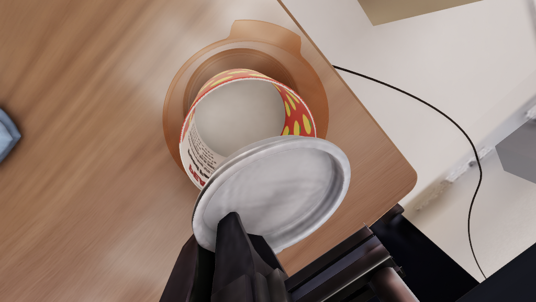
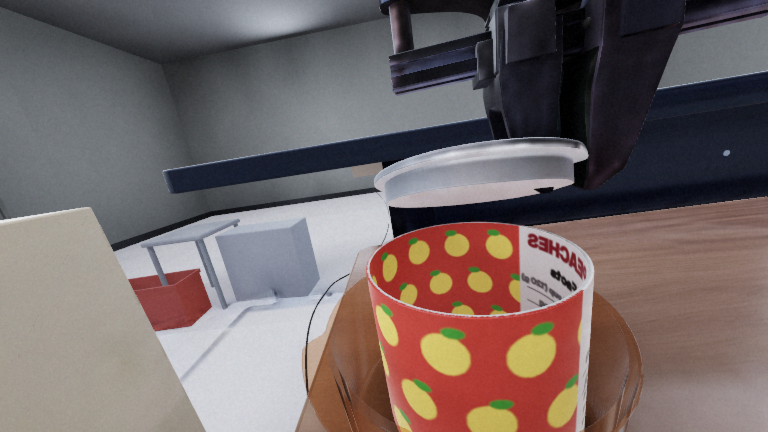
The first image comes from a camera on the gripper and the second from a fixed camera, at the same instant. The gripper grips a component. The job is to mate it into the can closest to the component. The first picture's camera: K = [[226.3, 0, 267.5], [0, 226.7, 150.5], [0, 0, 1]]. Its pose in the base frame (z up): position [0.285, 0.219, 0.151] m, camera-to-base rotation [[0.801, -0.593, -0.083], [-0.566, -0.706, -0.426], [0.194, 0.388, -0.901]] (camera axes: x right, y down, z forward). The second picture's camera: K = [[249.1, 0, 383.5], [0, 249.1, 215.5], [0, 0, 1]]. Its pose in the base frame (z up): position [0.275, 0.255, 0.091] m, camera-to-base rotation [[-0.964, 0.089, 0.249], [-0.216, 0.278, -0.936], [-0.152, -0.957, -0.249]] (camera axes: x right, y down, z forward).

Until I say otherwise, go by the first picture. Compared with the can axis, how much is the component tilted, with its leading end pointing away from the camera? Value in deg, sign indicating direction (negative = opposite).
-18
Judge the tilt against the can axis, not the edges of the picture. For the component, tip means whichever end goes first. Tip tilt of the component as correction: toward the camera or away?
As correction, the tip should be tilted 18° away from the camera.
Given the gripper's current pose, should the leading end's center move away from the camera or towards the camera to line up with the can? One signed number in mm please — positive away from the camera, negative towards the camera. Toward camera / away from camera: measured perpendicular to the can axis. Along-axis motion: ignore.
-16
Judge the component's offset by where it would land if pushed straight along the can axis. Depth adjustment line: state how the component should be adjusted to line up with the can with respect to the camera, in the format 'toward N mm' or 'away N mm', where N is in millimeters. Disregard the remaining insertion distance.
toward 16 mm
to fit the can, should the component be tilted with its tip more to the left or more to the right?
right
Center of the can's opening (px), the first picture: (252,148)
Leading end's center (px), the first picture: (270,192)
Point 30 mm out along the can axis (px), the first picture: (264,183)
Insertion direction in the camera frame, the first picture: [-0.19, -0.39, 0.90]
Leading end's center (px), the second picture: (469,198)
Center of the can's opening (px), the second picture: (464,252)
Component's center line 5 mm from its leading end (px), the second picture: (468,184)
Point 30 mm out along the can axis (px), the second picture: (456,154)
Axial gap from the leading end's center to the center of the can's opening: 14 mm
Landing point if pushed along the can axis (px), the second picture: (471,234)
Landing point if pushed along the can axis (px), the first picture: (264,176)
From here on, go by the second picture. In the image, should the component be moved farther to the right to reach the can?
No
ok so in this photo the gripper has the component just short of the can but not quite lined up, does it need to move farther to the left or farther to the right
farther to the left
